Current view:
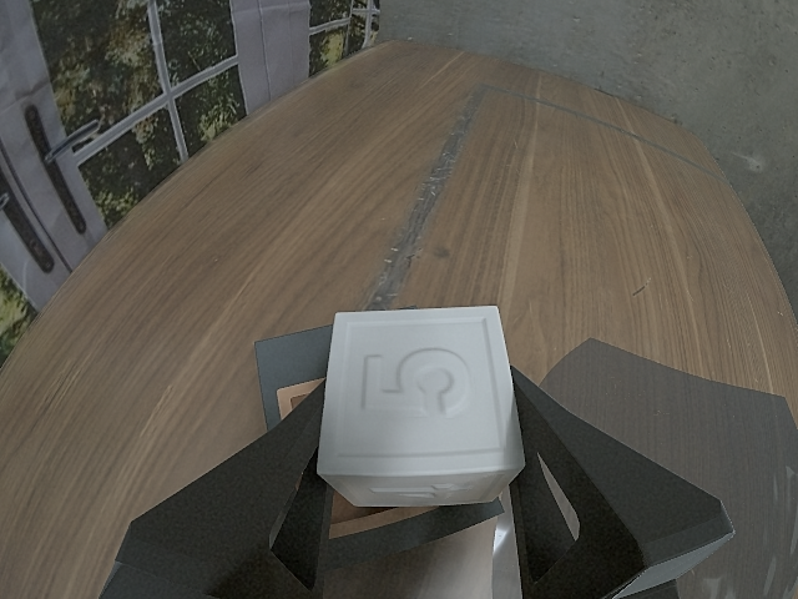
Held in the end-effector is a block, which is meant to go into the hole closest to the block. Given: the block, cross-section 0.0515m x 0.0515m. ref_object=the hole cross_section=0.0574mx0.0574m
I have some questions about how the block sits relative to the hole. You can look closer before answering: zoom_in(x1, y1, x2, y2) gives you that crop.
zoom_in(200, 189, 610, 599)
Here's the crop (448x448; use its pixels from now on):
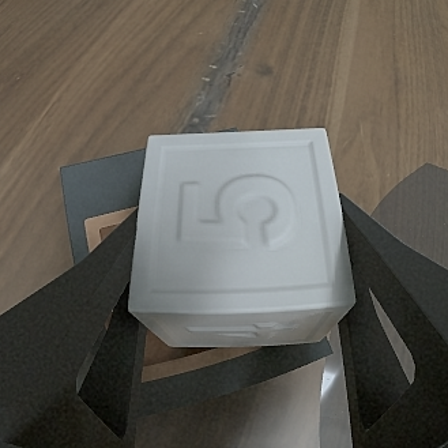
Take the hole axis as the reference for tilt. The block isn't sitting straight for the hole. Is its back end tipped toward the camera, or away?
Away
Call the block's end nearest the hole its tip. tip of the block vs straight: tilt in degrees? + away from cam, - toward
-2°
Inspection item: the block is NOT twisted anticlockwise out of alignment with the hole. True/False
True
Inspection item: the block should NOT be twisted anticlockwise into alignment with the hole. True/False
False
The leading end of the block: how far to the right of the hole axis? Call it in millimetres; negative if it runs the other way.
19.7
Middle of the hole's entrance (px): (187, 277)
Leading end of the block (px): (242, 277)
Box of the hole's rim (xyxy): [97, 193, 285, 370]
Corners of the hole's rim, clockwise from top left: (97, 227), (234, 193), (285, 324), (132, 370)
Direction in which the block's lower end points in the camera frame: [0.07, 0.65, 0.75]
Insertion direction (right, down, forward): [-0.06, 0.61, 0.79]
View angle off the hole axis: 15 degrees
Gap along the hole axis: 9.0 mm
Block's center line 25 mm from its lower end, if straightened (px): (252, 255)
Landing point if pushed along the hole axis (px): (239, 283)
